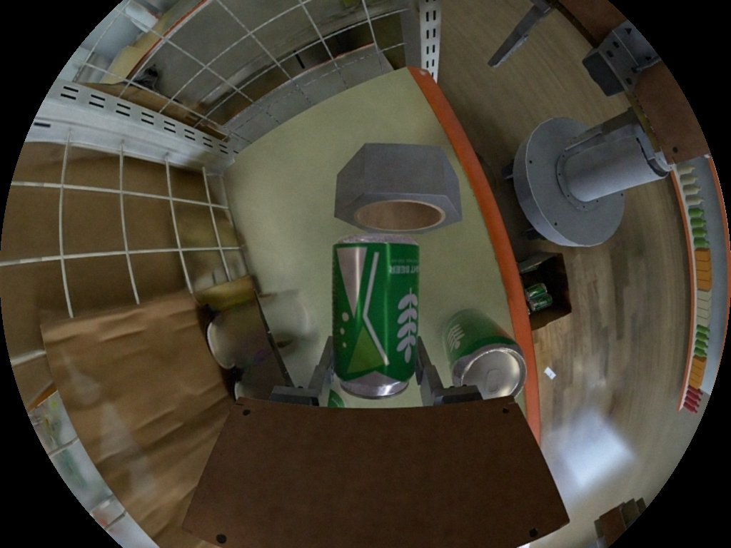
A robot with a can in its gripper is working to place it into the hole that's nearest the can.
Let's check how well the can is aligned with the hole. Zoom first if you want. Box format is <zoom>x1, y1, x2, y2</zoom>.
<zoom>170, 80, 520, 430</zoom>
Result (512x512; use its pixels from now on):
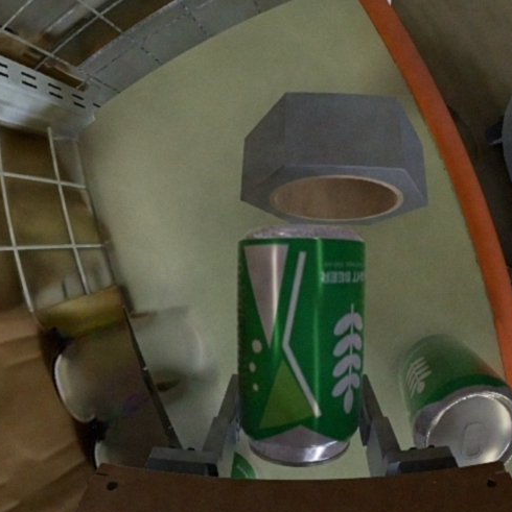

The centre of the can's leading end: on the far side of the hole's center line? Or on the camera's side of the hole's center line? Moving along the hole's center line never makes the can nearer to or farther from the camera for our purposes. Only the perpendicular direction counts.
Camera's side

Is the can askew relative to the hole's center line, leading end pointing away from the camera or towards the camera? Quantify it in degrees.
Towards, 10 deg
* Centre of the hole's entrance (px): x=336, y=201
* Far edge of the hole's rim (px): x=334, y=219
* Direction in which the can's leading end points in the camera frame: [0.01, -1.00, -0.05]
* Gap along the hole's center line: 18.6 mm
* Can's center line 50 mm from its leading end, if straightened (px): x=299, y=333
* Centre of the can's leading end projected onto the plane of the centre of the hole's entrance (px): x=301, y=193
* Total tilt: 10 deg
